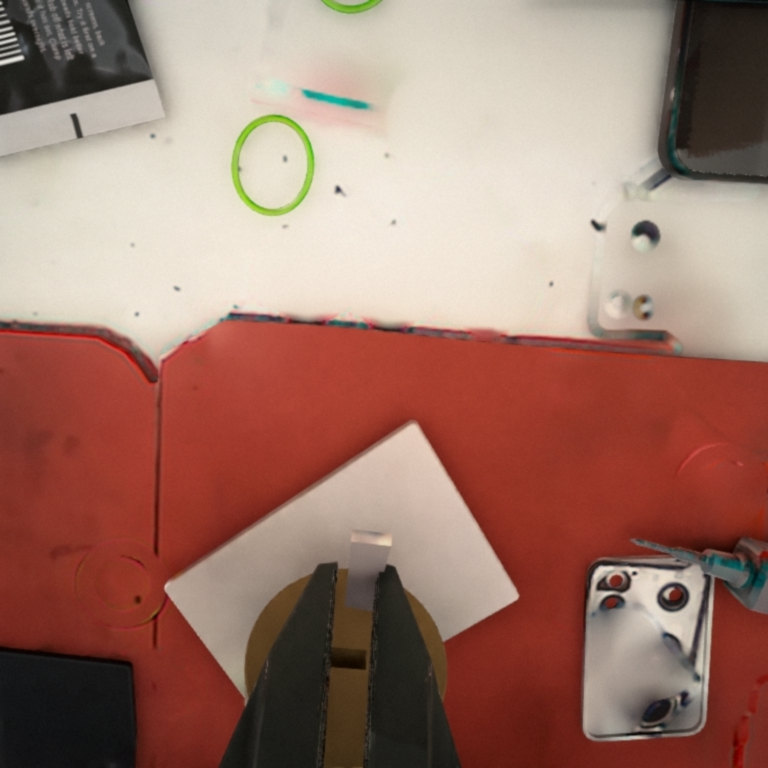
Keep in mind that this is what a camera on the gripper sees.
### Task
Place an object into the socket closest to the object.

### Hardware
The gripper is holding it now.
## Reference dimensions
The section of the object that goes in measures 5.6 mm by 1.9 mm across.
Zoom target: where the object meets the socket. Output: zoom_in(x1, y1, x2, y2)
zoom_in(180, 450, 470, 740)
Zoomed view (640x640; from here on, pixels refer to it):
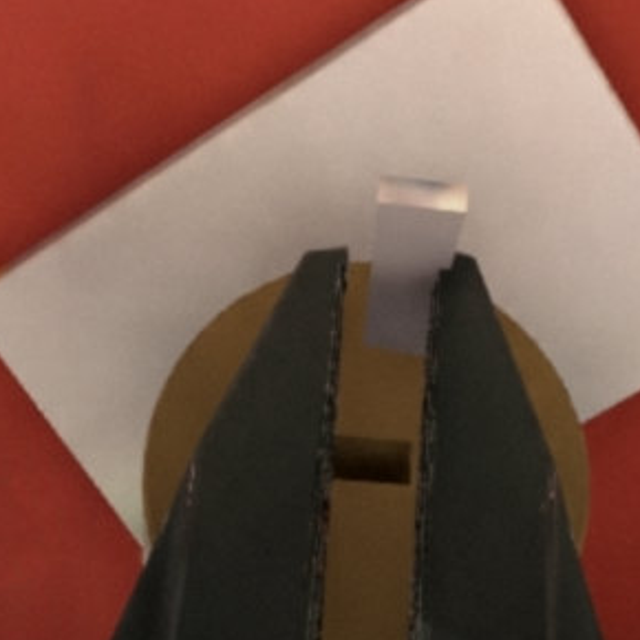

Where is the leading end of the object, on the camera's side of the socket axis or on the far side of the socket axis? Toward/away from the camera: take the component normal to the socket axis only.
Camera's side

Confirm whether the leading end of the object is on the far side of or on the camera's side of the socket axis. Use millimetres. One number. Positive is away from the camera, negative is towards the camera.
-4.1

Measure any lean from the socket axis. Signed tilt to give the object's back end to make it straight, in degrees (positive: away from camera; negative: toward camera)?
+9°

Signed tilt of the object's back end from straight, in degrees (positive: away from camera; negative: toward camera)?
-9°
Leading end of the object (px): x=398, y=343
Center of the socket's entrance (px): x=370, y=459
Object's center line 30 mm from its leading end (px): x=428, y=199
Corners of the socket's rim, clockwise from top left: x=331, y=434, x=412, y=441, x=410, y=485, x=327, y=478
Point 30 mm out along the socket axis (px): x=404, y=312
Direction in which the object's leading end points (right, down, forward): [-0.09, 0.58, 0.81]
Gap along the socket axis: 32.4 mm
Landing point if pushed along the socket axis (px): x=362, y=500
